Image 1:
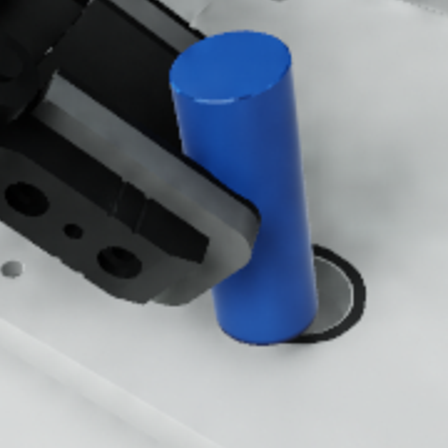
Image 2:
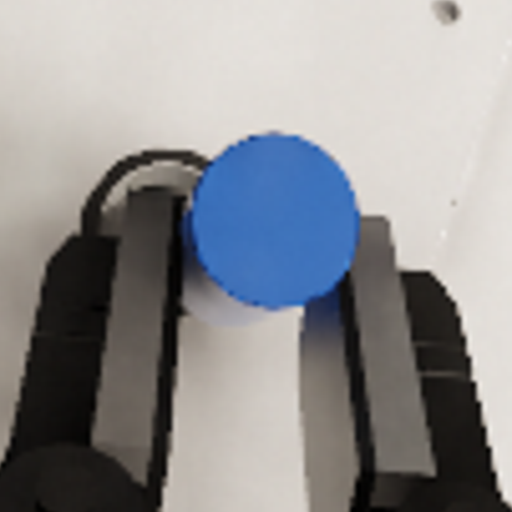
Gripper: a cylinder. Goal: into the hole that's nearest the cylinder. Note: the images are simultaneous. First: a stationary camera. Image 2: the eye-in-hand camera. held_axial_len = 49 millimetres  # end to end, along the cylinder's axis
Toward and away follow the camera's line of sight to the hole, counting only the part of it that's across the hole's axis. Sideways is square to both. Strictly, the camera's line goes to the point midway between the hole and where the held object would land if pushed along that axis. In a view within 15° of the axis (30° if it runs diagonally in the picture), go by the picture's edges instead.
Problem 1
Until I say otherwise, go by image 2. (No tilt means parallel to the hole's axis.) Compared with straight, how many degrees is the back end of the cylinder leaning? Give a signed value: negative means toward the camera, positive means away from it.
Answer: -10°
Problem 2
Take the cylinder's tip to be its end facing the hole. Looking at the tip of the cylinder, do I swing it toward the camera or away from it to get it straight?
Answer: Toward
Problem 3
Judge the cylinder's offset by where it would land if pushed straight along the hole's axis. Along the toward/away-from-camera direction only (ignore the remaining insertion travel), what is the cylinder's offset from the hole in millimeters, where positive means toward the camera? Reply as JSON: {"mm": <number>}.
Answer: {"mm": 1}
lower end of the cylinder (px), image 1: x=266, y=311
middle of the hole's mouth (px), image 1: x=298, y=292
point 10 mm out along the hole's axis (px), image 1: x=303, y=253
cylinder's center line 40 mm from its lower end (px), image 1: x=236, y=117
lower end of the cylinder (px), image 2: x=230, y=259
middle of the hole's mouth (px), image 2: x=168, y=230
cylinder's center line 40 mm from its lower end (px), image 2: x=265, y=228
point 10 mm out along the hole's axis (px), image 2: x=177, y=207
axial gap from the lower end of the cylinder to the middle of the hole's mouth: 3 mm
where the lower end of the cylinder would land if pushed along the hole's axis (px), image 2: x=226, y=266
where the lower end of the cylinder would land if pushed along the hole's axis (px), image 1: x=264, y=323
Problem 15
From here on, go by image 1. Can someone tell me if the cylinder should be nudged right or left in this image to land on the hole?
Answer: It should be nudged right.
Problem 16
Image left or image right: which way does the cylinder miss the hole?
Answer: Image left
